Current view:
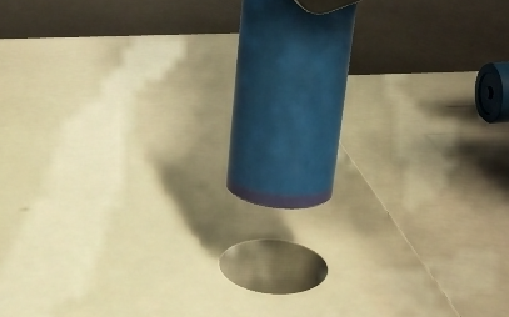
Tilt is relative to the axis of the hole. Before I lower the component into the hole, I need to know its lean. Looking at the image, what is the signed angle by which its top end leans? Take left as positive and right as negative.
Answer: -2°
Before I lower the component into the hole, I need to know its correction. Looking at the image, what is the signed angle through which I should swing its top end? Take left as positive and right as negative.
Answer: 2°
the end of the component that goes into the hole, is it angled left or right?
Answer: left
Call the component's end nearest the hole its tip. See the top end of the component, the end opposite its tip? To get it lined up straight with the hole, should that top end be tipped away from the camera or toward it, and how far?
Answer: Toward the camera, 7 degrees.
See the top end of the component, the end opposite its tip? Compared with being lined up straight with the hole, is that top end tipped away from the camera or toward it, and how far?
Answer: Away from the camera, 7 degrees.
